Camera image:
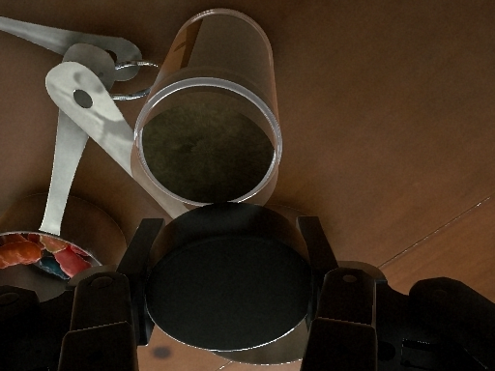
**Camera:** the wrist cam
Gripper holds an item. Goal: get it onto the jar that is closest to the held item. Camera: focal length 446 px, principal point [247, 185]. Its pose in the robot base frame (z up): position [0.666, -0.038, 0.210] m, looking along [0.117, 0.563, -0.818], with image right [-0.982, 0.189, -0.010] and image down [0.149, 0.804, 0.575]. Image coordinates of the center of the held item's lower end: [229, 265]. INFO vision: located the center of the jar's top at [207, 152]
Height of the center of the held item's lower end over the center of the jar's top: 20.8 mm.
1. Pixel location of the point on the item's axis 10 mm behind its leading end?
[230, 292]

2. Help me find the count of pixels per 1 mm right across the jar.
3.5

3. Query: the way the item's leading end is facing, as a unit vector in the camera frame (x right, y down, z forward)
[-0.07, -0.57, 0.82]

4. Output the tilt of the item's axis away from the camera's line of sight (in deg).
45

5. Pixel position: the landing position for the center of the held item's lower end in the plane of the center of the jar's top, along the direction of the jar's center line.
[232, 218]

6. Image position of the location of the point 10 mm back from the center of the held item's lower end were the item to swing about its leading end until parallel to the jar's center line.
[227, 292]

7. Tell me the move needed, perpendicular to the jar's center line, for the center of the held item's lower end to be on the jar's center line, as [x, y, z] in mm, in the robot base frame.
[1.8, -25.2, 0.0]

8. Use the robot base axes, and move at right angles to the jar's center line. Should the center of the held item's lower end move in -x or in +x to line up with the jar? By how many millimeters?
1.8 mm +x

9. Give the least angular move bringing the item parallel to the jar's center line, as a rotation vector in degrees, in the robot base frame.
[0, 5, 0]

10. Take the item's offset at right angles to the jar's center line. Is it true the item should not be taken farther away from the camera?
Yes

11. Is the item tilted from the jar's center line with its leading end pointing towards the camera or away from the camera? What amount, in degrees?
1° away

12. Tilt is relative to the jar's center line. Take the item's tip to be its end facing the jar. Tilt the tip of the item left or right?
Right

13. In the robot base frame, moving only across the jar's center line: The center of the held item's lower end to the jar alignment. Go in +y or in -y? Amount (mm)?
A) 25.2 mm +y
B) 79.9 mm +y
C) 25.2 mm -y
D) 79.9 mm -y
C
